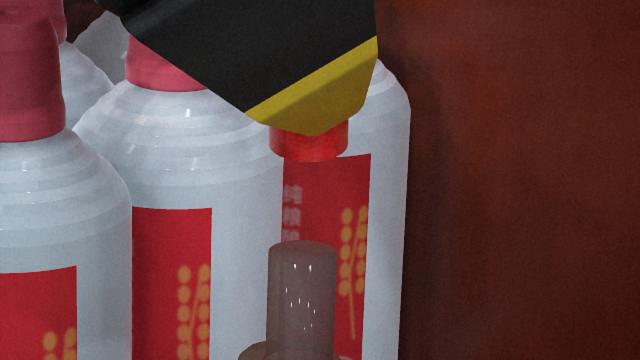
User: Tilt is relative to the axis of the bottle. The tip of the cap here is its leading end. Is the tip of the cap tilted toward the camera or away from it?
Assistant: away

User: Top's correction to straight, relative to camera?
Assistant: 8° away from the camera.
